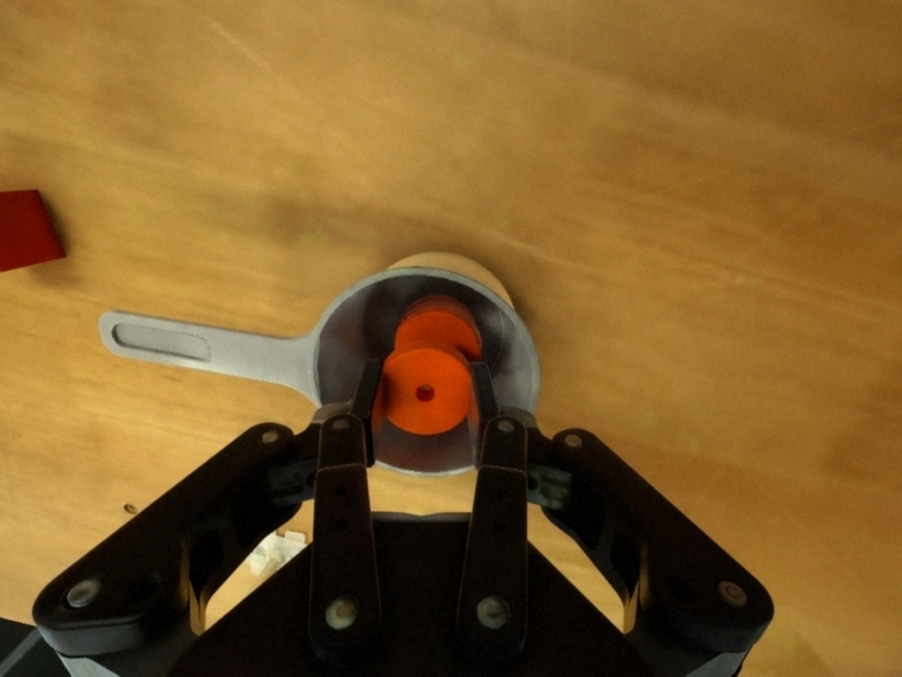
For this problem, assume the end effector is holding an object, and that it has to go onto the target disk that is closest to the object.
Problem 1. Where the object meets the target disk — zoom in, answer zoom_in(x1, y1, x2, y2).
zoom_in(340, 260, 500, 420)
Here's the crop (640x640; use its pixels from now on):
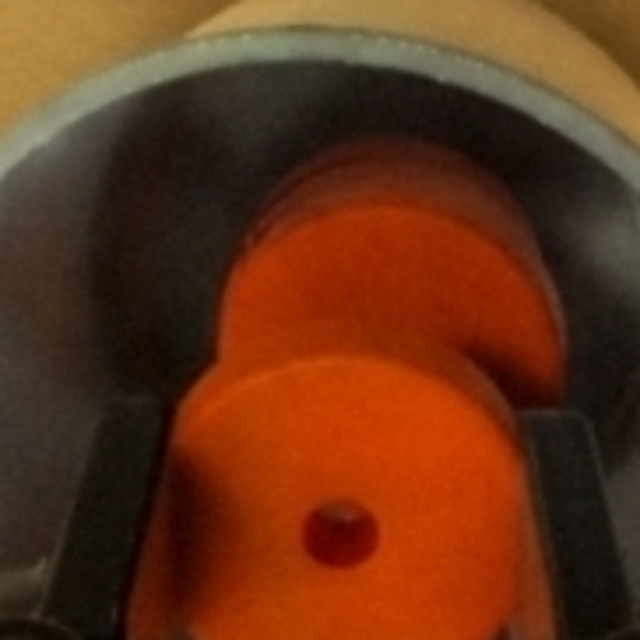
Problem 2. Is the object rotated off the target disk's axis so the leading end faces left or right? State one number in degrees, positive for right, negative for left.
-6
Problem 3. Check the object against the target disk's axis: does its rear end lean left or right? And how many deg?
6° right
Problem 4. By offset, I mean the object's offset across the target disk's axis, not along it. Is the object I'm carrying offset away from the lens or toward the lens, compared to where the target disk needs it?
It's offset away from the lens.
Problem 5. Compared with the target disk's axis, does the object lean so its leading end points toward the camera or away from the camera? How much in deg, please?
2° away
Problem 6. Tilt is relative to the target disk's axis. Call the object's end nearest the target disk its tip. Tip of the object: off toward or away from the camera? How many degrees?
Away, 2°
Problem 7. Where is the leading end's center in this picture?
(346, 487)
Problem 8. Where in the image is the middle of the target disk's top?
(388, 372)
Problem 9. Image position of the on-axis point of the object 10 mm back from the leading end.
(344, 537)
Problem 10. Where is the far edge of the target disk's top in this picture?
(347, 520)
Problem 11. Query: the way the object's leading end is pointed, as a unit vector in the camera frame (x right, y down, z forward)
[-0.03, -0.37, 0.93]
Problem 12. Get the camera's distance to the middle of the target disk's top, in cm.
18.2 cm
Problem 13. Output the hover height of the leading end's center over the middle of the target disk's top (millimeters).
15
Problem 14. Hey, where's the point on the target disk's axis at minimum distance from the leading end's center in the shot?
(371, 434)
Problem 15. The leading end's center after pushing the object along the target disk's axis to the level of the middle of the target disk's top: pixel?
(365, 421)
